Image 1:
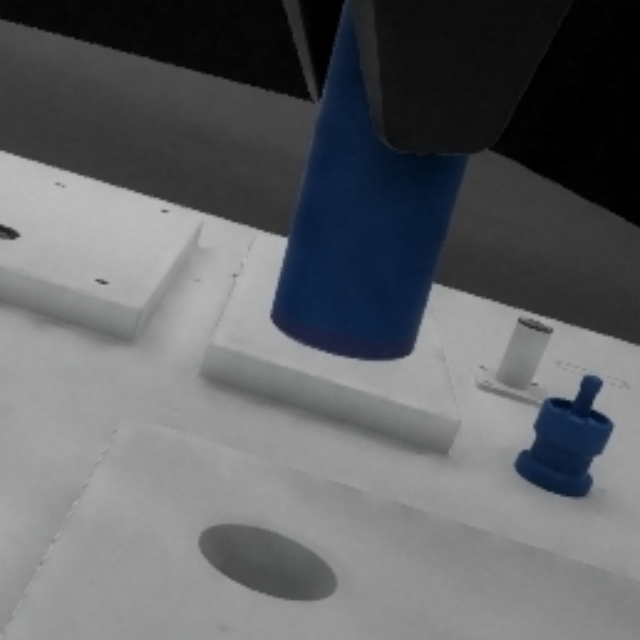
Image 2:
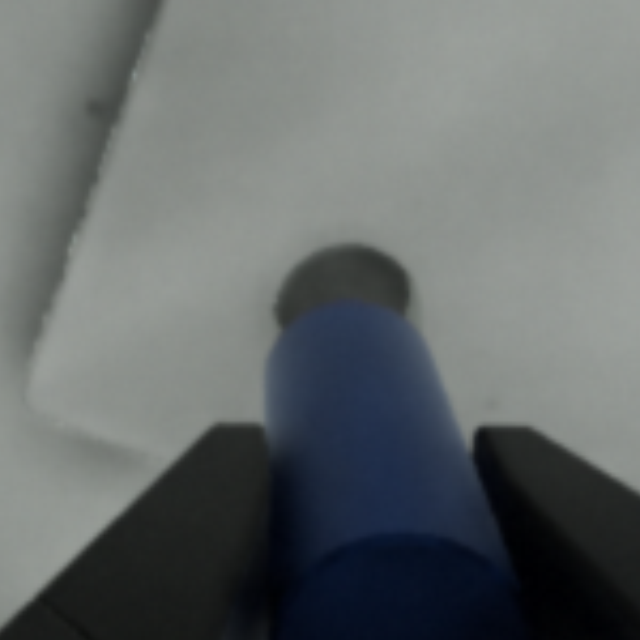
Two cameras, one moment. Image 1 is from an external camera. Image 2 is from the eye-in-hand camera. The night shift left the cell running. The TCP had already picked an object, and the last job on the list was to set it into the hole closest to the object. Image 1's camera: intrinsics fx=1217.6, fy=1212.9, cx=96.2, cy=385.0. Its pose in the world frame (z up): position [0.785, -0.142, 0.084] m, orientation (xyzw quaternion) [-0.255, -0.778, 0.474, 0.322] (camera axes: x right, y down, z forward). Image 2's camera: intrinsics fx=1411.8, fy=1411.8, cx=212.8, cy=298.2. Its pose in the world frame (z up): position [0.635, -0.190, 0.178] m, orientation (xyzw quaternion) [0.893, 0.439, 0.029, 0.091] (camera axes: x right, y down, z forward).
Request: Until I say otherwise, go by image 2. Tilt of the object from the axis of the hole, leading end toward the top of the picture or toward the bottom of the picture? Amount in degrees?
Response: 5° up
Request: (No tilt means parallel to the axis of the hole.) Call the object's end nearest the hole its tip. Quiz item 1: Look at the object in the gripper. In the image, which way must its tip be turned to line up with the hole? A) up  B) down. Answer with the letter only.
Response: B
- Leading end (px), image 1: (340, 335)
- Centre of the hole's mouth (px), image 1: (268, 560)
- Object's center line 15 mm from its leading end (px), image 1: (375, 205)
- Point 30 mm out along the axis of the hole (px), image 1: (352, 326)
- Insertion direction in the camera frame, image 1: [-0.26, 0.90, 0.34]
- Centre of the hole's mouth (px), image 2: (347, 318)
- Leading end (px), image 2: (349, 381)
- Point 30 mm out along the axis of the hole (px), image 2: (369, 383)
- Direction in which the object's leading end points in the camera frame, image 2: [0.03, -0.27, 0.96]
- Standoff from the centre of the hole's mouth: 28 mm
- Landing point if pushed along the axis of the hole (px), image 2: (332, 320)
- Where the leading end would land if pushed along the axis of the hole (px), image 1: (262, 552)
